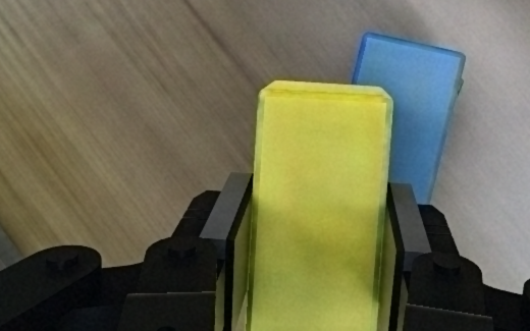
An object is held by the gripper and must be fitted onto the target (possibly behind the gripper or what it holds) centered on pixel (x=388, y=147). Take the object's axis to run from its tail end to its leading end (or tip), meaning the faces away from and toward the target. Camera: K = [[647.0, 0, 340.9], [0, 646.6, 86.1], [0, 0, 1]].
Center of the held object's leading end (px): (320, 200)
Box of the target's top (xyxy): [314, 30, 466, 263]
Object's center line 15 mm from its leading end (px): (319, 215)
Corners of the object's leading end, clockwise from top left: (271, 79), (384, 86), (367, 318), (256, 311)
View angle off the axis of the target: 8 degrees
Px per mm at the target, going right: 3.6
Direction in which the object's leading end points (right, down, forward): [-0.01, -0.07, 1.00]

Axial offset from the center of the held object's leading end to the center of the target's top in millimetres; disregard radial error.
Unclear when looking along the axis: roughly 10 to 30 mm. A look from the side would settle it.
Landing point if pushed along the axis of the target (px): (328, 188)
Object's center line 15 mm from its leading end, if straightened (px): (309, 213)

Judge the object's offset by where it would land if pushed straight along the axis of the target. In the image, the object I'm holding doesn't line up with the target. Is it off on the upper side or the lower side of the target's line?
lower

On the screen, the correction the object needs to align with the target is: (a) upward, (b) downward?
(a) upward

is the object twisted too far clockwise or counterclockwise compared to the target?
counterclockwise

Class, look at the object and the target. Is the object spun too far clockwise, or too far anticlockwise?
anticlockwise

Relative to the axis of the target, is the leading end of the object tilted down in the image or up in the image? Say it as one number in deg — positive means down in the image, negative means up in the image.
-1

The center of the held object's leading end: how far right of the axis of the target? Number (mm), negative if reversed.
-16.9

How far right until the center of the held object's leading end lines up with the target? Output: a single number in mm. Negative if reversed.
16.9

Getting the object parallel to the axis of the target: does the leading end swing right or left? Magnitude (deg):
8 degrees right

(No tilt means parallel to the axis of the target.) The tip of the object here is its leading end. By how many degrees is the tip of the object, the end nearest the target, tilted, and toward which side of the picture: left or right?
8° to the left
